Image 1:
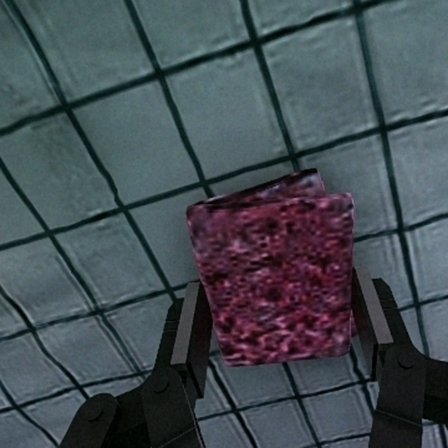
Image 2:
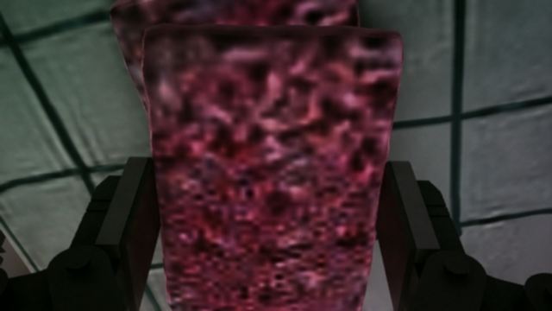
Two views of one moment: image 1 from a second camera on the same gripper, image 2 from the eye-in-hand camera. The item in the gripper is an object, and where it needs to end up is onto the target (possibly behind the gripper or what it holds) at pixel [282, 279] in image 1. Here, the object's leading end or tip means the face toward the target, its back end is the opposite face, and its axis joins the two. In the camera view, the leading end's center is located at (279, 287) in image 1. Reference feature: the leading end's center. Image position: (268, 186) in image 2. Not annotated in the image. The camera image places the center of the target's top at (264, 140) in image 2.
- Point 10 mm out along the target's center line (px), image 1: (283, 294)
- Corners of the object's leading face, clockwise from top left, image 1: (183, 204), (353, 187), (349, 347), (225, 359)
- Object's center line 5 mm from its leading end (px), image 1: (280, 296)
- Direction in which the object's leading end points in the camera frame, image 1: [-0.05, -0.52, 0.85]
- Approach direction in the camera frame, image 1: [-0.02, -0.40, 0.92]
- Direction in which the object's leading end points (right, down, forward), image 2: [0.00, -0.55, 0.84]
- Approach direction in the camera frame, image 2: [-0.01, -0.65, 0.76]
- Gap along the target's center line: 12.3 mm
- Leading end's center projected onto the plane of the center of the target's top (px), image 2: (268, 157)
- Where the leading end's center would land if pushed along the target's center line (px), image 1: (278, 269)

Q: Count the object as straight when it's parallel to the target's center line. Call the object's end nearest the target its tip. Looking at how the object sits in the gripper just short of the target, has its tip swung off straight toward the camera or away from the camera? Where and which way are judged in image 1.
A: Its tip has swung 8° toward the camera.

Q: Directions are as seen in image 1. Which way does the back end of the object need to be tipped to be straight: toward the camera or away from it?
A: The back end needs to be tipped toward the camera.

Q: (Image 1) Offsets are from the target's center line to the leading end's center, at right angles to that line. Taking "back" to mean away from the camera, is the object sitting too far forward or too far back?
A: too far forward

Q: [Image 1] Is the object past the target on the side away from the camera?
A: No

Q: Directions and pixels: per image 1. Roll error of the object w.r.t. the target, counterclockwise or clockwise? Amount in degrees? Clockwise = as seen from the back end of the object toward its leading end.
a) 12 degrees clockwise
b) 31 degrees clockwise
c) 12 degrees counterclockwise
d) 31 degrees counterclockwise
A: a

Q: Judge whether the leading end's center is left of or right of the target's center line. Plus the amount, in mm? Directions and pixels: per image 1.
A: Left, 1.5 mm

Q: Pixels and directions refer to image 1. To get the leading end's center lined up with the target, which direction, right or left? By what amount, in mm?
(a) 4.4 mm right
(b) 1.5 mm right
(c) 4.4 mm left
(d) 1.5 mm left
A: b

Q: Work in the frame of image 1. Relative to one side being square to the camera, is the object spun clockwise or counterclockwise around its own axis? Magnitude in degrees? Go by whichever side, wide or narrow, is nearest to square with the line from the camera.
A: Counterclockwise, 2 degrees

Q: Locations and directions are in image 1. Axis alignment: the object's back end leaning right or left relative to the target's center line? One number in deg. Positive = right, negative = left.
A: +1

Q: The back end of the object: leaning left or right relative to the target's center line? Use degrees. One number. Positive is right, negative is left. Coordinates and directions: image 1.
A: +1
